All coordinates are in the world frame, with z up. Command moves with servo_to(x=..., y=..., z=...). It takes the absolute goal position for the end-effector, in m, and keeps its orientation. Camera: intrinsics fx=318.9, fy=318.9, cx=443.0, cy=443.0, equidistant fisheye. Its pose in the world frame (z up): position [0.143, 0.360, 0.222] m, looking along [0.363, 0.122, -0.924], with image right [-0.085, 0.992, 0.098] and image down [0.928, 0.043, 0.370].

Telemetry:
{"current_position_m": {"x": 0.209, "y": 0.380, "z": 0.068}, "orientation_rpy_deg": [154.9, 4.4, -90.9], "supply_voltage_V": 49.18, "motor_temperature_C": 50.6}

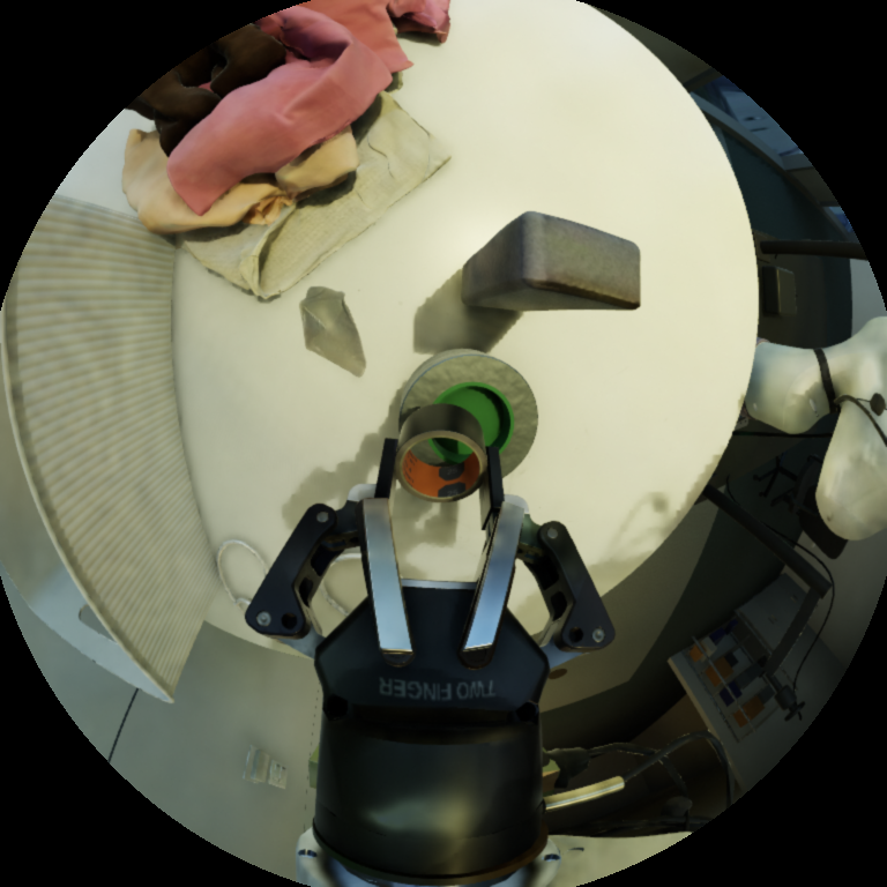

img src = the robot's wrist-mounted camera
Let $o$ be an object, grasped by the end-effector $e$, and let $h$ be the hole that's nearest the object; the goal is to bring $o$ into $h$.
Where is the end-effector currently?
{"x": 0.209, "y": 0.380, "z": 0.068}
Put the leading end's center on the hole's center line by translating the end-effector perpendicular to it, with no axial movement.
servo_to(x=0.207, y=0.400, z=0.068)
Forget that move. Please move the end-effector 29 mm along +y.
servo_to(x=0.209, y=0.409, z=0.068)
